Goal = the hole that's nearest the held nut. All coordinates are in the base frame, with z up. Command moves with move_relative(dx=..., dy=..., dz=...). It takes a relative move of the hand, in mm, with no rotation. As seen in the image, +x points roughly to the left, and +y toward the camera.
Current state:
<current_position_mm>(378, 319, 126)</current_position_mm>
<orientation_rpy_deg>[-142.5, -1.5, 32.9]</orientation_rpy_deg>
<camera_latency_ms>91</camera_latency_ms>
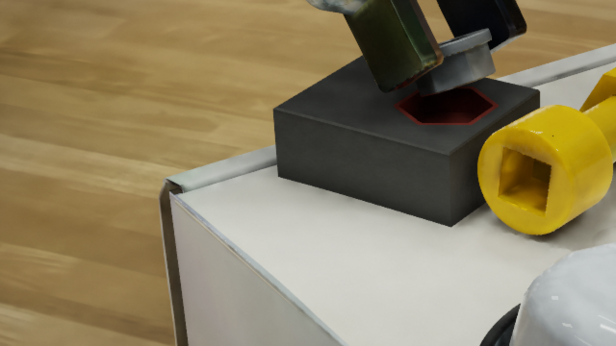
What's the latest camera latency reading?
91 ms

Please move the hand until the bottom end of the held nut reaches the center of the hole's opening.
move_relative(dx=3, dy=-2, dz=-6)

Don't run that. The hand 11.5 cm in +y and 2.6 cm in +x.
move_relative(dx=26, dy=115, dz=0)
